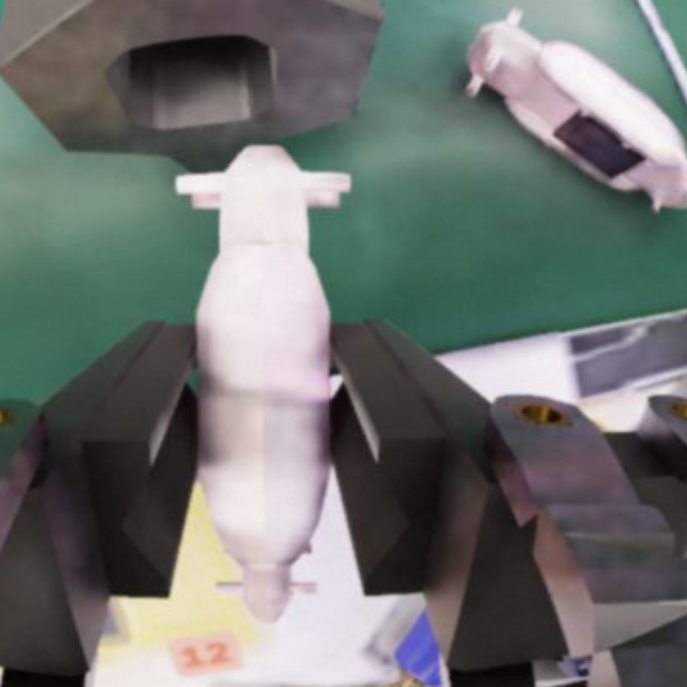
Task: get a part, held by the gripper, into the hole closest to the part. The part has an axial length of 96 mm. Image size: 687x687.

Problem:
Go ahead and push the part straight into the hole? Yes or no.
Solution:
No. Swing the part's tail end 5 degrees right and 10 degrees towards the camera, pivoting on its leading end. Move the part 12.3 mm left and 2.8 mm towards the camera. Then guide it straight in.
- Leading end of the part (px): [264, 154]
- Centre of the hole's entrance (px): [195, 87]
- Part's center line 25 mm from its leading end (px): [264, 280]
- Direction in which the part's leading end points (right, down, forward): [0.00, -0.98, -0.21]
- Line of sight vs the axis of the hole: 58 degrees

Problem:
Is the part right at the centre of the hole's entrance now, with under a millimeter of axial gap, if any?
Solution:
No
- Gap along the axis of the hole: 15.3 mm
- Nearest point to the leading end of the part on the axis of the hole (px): [199, 154]
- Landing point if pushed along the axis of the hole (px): [257, 88]
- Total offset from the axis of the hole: 12.6 mm
